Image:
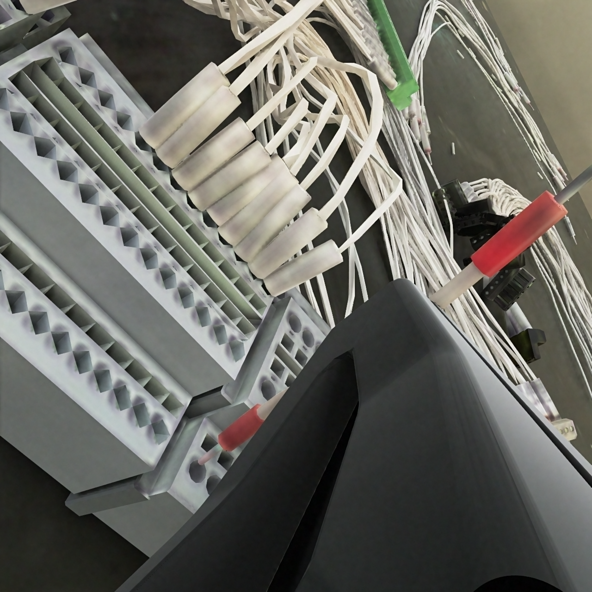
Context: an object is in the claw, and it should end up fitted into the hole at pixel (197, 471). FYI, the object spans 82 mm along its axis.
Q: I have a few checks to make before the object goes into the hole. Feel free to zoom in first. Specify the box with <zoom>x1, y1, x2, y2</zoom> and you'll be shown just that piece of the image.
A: <zoom>50, 282, 360, 592</zoom>
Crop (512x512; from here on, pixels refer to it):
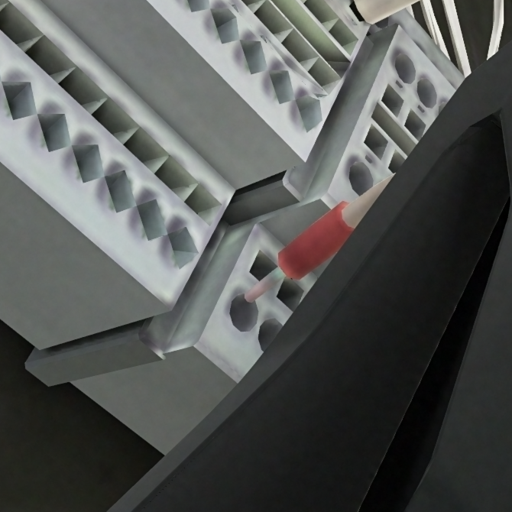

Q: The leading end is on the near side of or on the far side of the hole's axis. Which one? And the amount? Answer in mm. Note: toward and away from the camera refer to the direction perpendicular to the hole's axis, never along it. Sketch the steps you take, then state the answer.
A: Leading end at x=248, y=297, hole at x=243, y=312
Gap along the axis ≈ 9.9 mm
Pushed straight in, it lands at x=190, y=314
Its miss has a component of 53.0 px to the near side
Scale that way ≈ 6.7 px/mm
Offset = 53.0 / 6.7 = 7.9 mm
So: Near side, 7.9 mm

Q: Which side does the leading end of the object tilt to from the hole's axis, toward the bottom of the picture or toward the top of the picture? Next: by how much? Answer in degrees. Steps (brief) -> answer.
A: Leading end at x=248, y=297
20 mm back along its center line: x=362, y=210
If it were straight, that would be at x=387, y=257
The difference has a component of 51.2 px toward the top of the picture
At about 10.51 px/mm, that's 51.2 / 10.51 = 4.9 mm
Its rear end leans asin(4.9 / 20) = 14° that way, so its leading end points toward the bottom of the picture
So: Down, 14 degrees

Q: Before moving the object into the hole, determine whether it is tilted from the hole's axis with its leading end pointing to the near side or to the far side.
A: Far side
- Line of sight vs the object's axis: 42 degrees
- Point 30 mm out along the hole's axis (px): x=439, y=257
